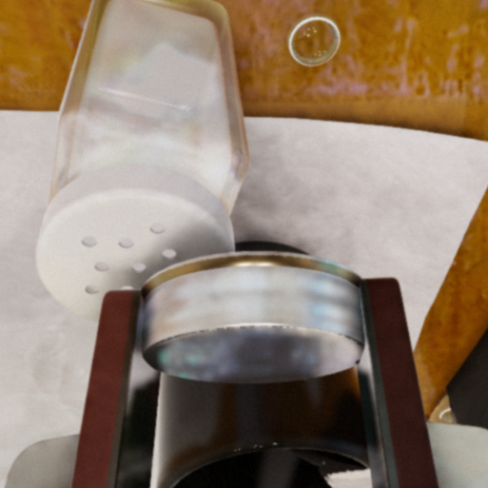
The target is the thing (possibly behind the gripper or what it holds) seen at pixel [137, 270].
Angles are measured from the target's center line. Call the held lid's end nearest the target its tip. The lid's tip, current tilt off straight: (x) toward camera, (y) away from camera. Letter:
x

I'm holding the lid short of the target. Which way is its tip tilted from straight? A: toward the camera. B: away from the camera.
A

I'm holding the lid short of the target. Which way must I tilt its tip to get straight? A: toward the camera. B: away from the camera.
B

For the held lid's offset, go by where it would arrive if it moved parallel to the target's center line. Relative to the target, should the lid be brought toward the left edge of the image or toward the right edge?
It should be brought toward the left edge.

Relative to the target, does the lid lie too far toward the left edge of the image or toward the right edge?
It lies too far toward the right edge.

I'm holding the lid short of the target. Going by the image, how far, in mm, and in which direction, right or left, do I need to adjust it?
23 mm, left

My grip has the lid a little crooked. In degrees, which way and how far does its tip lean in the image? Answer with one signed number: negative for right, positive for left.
-2°

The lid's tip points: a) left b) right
b

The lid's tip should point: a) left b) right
a
